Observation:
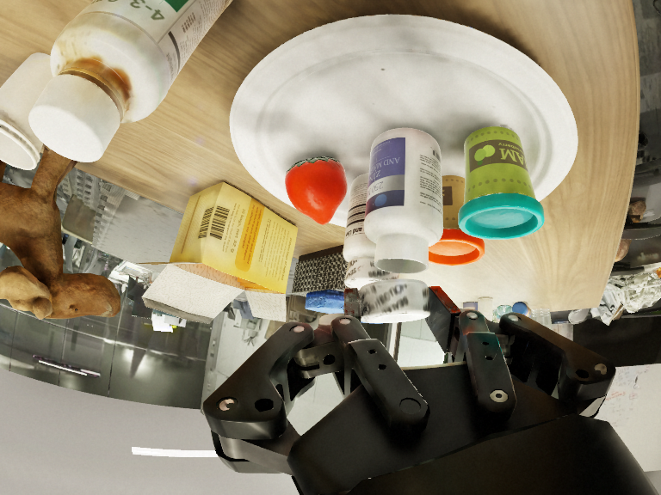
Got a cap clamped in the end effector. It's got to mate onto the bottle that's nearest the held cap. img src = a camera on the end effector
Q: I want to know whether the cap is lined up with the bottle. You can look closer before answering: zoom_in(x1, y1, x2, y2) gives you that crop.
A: zoom_in(320, 200, 450, 330)
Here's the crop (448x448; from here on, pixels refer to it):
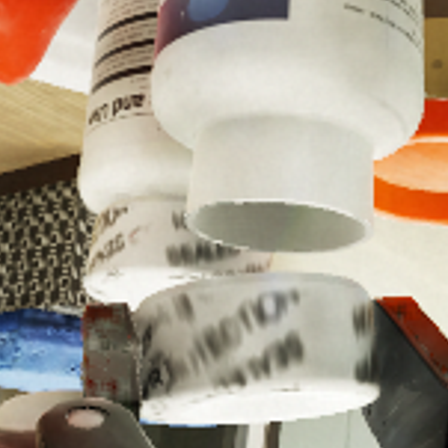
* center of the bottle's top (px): [278, 229]
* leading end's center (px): [251, 300]
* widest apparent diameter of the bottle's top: 189 px
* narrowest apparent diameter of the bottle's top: 54 px
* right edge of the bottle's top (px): [374, 236]
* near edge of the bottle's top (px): [282, 199]
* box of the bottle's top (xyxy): [185, 199, 373, 255]
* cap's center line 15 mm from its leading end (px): [257, 392]
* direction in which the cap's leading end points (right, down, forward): [-0.01, -0.93, 0.35]
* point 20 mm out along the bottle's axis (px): [268, 352]
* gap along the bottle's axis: 11.5 mm
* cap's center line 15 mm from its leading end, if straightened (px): [242, 392]
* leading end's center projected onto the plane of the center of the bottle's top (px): [257, 230]
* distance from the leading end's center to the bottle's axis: 3.9 mm
